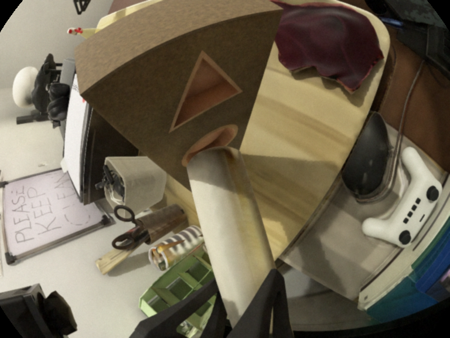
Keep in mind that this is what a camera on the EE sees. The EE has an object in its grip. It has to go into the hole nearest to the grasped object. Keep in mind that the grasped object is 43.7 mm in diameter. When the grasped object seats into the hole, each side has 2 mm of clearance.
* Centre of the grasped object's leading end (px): [213, 157]
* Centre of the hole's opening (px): [211, 146]
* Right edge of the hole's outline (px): [234, 130]
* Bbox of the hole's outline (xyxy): [186, 127, 234, 164]
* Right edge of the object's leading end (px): [236, 149]
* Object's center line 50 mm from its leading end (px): [230, 219]
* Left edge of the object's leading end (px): [190, 164]
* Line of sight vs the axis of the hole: 72 degrees
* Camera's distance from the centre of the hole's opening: 15.2 cm
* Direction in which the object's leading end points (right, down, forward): [-0.27, -0.92, 0.29]
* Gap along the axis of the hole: 9.9 mm
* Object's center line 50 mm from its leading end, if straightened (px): [249, 210]
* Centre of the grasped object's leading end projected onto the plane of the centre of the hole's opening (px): [206, 147]
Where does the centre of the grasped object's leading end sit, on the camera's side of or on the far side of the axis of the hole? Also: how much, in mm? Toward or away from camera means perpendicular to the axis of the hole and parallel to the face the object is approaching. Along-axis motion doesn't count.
Unclear from this view: probably between 13.0 mm to the camera's side and 1.0 mm to the camera's side. A closer look or another angle would help.
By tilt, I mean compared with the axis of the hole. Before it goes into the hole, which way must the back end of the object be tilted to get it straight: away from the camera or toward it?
The back end must be tilted 8° away from the camera.
